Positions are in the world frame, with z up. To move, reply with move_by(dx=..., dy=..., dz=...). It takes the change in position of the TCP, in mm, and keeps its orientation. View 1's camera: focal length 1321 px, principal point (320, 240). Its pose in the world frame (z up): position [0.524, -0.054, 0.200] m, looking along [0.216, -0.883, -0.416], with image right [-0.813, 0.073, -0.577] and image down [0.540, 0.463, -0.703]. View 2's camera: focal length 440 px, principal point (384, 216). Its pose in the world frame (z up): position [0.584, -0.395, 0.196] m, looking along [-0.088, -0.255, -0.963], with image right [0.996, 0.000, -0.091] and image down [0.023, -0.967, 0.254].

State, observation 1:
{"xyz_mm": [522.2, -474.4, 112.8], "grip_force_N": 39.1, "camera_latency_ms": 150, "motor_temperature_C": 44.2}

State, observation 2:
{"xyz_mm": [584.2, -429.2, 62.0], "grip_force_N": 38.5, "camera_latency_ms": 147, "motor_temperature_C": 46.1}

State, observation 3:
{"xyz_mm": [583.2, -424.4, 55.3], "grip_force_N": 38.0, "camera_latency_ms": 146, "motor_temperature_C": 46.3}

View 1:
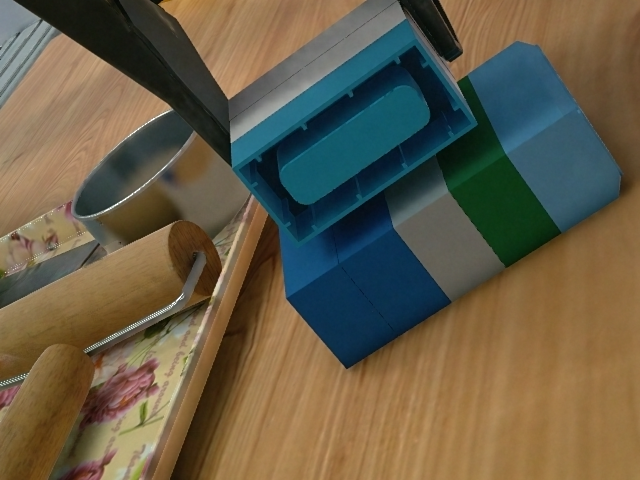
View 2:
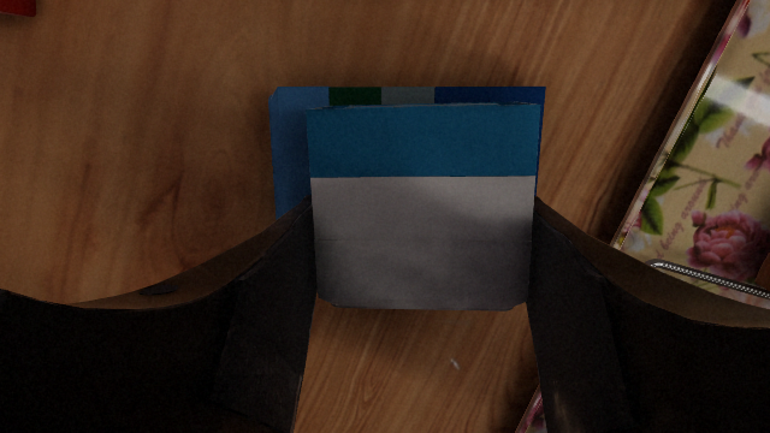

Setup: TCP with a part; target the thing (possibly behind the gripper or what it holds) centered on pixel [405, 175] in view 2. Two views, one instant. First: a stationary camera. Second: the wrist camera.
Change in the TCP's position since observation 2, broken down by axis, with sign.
[-1.0, 4.8, -6.7]
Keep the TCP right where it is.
move_by(dx=0.0, dy=0.0, dz=0.0)
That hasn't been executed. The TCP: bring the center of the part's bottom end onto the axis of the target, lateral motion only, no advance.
move_by(dx=-6.3, dy=3.5, dz=0.0)
